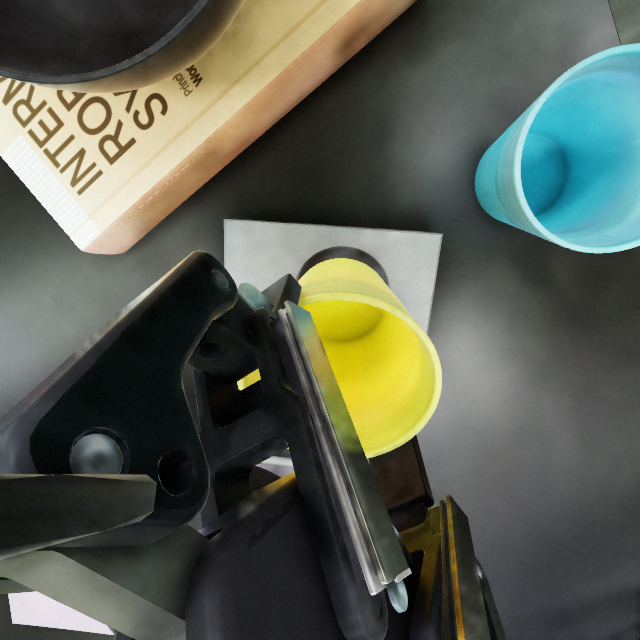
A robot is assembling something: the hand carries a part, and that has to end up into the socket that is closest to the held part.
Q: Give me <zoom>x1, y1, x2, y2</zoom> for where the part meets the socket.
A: <zoom>230, 170, 480, 420</zoom>
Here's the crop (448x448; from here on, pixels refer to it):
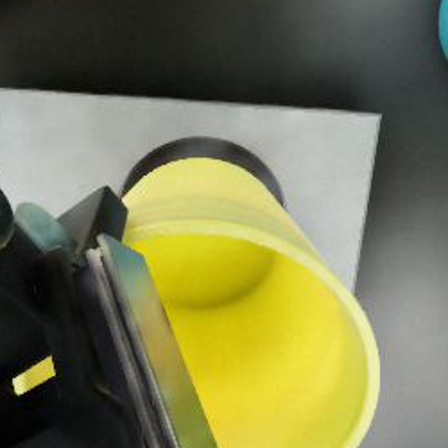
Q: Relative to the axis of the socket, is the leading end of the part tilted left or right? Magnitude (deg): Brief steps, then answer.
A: Leading end at (198, 236)
50 mm back along its center line: (197, 308)
If it were straight, that would be at (195, 279)
The difference has a component of 2.7 px right
At about 3.8 px/mm, that's 2.7 / 3.8 = 0.7 mm
Its tail end leans asin(0.7 / 50) = 1° that way, so its leading end points left
=> 1 deg left
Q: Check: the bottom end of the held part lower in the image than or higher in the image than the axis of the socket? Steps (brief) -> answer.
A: Leading end at (198, 236), socket at (199, 223)
Gap along the axis ≈ 6.2 mm
Pushed straight in, it lands at (199, 232)
Its miss has a component of 8.8 px down in the image
Scale that way ≈ 2.85 px/mm
Offset = 8.8 / 2.85 = 3.1 mm
=> lower
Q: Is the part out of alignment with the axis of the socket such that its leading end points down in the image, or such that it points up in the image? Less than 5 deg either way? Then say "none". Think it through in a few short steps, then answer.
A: Leading end at (198, 236)
50 mm back along its center line: (197, 308)
If it were straight, that would be at (195, 279)
The difference has a component of 30.5 px down in the image
At about 3.61 px/mm, that's 30.5 / 3.61 = 8.4 mm
Its tail end leans asin(8.4 / 50) = 10° that way, so its leading end points up in the image
=> up
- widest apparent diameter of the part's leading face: 166 px
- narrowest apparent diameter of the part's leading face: 150 px
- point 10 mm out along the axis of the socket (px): (199, 229)
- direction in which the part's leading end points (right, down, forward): [0.06, -0.43, 0.90]
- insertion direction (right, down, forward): [0.07, -0.27, 0.96]
